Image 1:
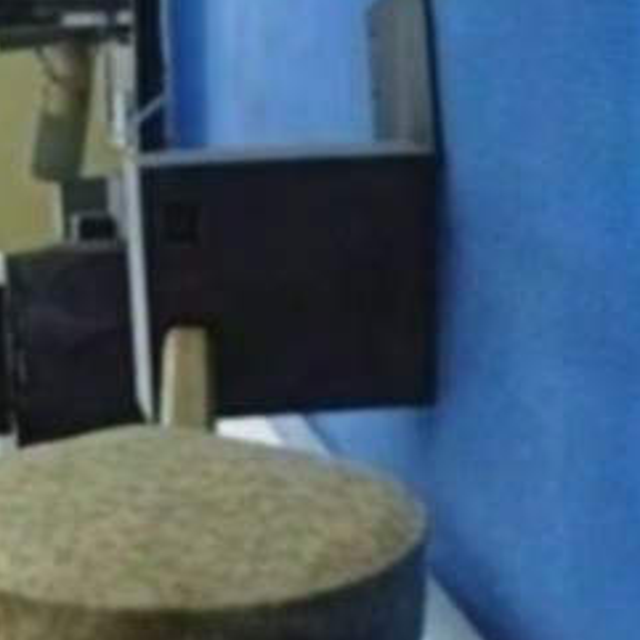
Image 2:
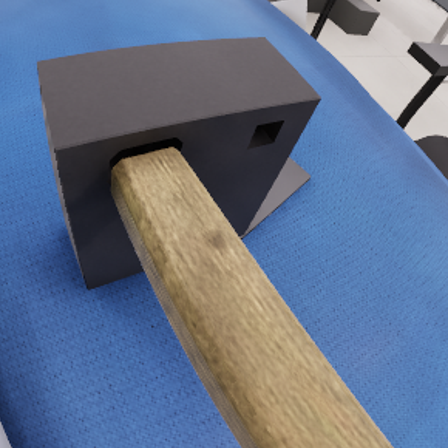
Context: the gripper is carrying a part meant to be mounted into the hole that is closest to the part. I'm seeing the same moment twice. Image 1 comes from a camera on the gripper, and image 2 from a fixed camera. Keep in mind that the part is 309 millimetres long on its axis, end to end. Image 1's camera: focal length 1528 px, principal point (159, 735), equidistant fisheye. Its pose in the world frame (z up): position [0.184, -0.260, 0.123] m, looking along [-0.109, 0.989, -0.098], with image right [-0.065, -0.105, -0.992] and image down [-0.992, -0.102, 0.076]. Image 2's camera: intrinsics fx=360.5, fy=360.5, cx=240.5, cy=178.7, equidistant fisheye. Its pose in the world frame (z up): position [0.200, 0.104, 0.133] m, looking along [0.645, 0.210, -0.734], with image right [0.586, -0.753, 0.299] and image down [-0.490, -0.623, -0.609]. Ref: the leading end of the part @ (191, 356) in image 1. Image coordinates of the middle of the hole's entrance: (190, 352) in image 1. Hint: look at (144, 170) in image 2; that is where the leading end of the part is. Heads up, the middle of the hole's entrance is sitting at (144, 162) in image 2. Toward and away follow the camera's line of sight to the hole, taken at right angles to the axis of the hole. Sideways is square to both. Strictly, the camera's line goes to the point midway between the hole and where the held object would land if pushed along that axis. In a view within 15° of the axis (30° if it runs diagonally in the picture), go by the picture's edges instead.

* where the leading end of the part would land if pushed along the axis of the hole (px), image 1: (190, 355)
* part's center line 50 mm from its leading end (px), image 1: (191, 408)
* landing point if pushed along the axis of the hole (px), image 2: (141, 164)
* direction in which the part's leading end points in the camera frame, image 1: [0.02, -0.48, 0.88]

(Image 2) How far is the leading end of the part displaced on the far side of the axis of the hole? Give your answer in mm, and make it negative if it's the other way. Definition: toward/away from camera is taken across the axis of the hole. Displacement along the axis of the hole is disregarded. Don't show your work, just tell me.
0

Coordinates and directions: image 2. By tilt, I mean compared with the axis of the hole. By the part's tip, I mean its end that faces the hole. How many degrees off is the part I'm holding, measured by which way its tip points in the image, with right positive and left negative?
-3°

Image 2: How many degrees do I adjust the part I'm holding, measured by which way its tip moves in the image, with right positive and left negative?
3°

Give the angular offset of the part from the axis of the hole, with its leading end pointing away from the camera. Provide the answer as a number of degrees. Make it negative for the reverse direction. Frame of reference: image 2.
+8

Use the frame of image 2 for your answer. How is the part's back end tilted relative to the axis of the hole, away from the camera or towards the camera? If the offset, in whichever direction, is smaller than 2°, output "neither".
towards
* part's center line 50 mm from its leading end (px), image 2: (262, 369)
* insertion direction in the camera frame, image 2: [-0.48, -0.76, 0.44]
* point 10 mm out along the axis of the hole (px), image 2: (160, 196)
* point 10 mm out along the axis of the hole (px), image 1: (195, 361)
